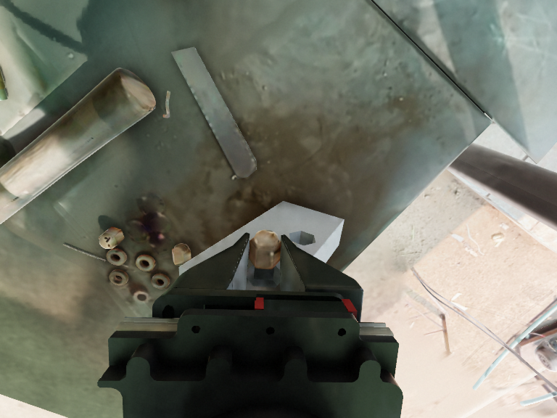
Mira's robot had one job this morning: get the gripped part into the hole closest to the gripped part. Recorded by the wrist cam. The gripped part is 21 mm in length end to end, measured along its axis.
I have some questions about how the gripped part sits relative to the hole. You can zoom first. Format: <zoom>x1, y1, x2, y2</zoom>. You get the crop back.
<zoom>220, 200, 320, 300</zoom>
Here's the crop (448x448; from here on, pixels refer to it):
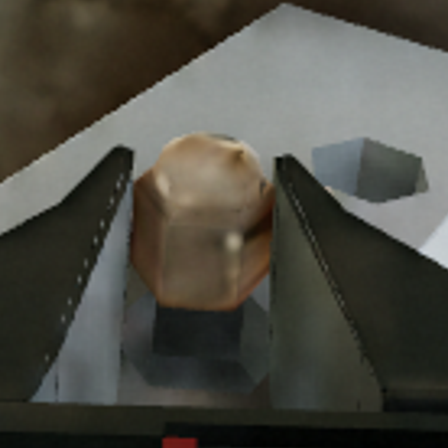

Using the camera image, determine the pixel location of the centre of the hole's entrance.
(200, 335)

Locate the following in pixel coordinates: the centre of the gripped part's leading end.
(198, 272)

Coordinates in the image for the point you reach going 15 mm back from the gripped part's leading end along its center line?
(207, 183)

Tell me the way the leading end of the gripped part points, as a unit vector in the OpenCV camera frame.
[-0.10, 0.86, 0.49]

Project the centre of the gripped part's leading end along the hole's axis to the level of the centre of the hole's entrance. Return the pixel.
(195, 311)

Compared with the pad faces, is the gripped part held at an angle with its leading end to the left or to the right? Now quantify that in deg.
1° left

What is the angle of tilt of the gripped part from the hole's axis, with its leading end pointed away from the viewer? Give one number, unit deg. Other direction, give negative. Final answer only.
5

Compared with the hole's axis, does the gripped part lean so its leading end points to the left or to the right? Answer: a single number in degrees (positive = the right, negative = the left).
0

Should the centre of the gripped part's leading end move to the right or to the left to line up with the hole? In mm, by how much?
1.0 mm right

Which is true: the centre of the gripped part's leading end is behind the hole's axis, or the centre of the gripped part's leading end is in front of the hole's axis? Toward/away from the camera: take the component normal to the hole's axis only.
behind

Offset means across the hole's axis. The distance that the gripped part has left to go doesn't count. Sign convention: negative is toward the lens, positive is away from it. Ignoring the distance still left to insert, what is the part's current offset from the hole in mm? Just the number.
5.2
